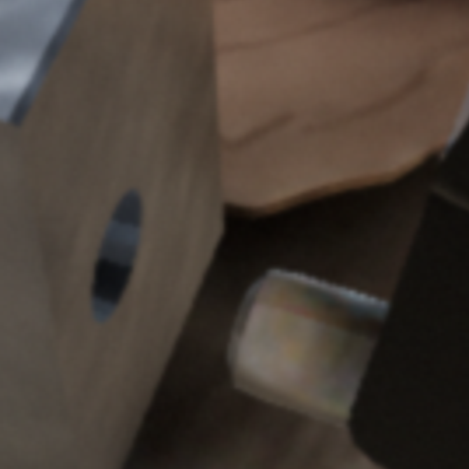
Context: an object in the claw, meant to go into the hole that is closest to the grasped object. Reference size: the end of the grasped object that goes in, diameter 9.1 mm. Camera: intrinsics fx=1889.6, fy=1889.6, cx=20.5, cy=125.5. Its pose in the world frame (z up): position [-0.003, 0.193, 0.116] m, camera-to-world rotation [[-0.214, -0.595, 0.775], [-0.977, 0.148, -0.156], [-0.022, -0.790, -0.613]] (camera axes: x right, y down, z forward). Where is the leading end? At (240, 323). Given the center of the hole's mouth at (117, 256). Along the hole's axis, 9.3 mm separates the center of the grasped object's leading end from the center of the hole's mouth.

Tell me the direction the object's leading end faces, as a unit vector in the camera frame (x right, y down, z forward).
[-0.91, -0.29, 0.28]
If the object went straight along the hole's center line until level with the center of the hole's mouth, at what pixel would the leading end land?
(119, 289)
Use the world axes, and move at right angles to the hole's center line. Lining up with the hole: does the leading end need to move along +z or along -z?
+z
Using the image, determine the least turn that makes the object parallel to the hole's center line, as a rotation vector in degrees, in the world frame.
[-4, 3, 0]
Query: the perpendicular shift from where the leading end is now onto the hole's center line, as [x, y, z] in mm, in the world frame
[-0.4, 0.3, 3.6]
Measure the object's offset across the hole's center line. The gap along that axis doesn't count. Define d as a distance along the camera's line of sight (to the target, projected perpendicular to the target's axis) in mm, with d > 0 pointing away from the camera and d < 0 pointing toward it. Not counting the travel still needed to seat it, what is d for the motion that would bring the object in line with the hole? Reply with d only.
-2.8
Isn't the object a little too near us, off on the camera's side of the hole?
No
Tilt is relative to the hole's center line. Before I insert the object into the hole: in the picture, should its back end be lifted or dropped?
Lifted
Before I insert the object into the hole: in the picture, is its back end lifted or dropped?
Dropped
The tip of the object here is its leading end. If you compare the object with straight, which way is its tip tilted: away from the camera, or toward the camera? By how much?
Toward the camera, 3 degrees
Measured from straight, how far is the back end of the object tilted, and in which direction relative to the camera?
3°, away from the camera
